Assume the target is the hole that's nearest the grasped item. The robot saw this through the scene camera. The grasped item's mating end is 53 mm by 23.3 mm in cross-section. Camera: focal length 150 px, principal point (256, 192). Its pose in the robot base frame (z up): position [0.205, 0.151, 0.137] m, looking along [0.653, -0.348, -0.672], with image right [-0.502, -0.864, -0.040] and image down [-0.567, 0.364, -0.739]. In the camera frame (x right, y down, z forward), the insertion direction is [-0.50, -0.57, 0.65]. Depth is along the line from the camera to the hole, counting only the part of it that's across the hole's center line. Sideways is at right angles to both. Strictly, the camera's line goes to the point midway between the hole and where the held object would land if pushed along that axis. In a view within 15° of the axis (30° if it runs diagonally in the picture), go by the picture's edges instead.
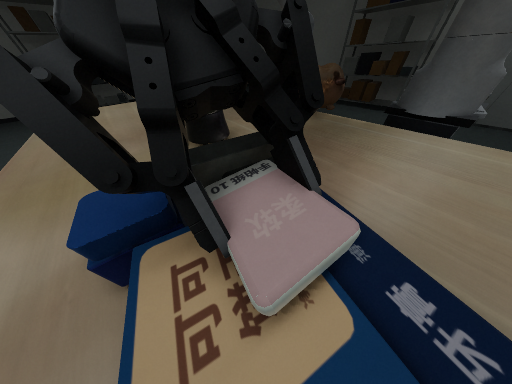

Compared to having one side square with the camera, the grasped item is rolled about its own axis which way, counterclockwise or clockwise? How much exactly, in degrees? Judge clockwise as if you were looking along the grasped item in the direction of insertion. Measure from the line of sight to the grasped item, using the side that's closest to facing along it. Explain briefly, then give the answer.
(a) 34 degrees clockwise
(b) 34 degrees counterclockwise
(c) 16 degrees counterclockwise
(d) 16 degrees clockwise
Across its leading end, its midline runs from (208, 197) to (266, 168)
Square to the camera, that would run from (213, 202) to (265, 161)
So it's rolled about 16° clockwise
Answer: d
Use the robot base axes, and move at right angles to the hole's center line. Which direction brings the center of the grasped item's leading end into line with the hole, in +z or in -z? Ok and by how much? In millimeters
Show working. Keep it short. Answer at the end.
Move right ≈ 12.6 mm, along [0.00, -0.88, 0.48]
Move away from the camera ≈ 9.5 mm, along [0.00, -0.48, -0.88]
z: 12.6 × 0.48 + 9.5 × -0.88 = -2.3 mm
Answer: -z, 2.3 mm
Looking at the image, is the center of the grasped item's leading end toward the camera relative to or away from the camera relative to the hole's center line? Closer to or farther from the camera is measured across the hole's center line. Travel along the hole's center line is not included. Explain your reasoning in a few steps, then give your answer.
Leading end at (239, 182), hole at (255, 175)
Gap along the axis ≈ 2.8 mm
Pushed straight in, it lands at (237, 180)
Its miss has a component of 9.0 px toward the camera
Scale that way ≈ 0.94 px/mm
Offset = 9.0 / 0.94 = 9.6 mm
Answer: toward
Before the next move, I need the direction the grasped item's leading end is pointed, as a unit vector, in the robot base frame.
[1.00, 0.00, 0.02]
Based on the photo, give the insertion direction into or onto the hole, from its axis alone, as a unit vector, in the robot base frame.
[1.00, 0.00, 0.00]
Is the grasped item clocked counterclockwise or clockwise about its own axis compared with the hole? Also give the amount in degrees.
counterclockwise, 7 degrees
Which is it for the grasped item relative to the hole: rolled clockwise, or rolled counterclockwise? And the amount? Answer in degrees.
counterclockwise, 7 degrees
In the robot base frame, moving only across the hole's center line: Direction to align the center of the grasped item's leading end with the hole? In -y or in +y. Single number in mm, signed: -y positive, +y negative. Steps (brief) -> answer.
Move right ≈ 12.6 mm, along [0.00, -0.88, 0.48]
Move away from the camera ≈ 9.5 mm, along [0.00, -0.48, -0.88]
y: 12.6 × -0.88 + 9.5 × -0.48 = -15.6 mm
Answer: +15.6
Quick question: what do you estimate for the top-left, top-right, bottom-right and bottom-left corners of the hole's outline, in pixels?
(220, 173), (283, 152), (281, 177), (226, 199)
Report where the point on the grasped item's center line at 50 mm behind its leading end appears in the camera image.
(279, 232)
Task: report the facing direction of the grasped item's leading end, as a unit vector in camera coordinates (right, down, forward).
[-0.50, -0.58, 0.64]
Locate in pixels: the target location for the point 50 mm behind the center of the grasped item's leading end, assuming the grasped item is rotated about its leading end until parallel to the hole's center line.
(279, 231)
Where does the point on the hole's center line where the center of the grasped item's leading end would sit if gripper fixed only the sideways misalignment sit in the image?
(257, 177)
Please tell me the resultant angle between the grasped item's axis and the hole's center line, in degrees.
1 degree
